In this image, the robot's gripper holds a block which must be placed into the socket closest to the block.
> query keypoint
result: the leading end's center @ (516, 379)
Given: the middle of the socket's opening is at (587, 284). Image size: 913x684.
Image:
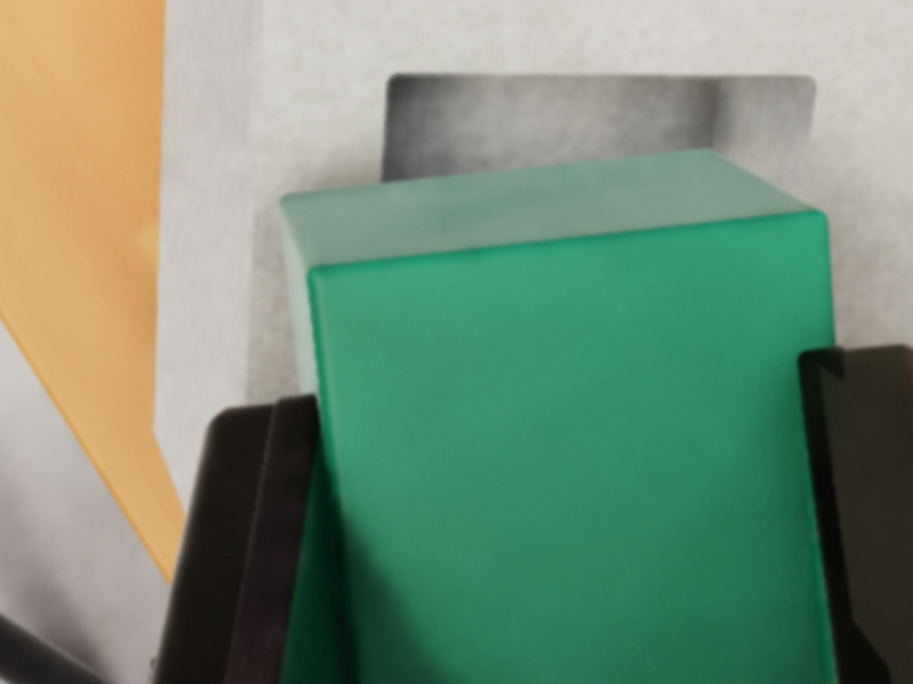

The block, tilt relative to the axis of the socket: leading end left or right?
Right

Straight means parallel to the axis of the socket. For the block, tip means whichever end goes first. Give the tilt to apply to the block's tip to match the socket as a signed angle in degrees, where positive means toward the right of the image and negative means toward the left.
-8°

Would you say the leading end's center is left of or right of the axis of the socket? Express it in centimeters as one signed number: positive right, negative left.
-0.68

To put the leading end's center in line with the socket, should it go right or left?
Right

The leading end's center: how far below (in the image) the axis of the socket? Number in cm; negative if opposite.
+0.42

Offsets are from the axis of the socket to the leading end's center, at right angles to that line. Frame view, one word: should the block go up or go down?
up

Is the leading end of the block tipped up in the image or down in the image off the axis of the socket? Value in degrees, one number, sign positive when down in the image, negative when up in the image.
+11

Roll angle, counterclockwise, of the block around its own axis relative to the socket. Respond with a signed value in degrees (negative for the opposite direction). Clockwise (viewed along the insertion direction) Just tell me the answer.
+8

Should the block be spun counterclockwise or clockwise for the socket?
Clockwise

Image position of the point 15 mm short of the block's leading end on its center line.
(550, 429)

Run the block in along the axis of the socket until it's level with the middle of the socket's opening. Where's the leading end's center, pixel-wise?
(494, 350)

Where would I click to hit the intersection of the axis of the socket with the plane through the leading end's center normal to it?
(612, 312)
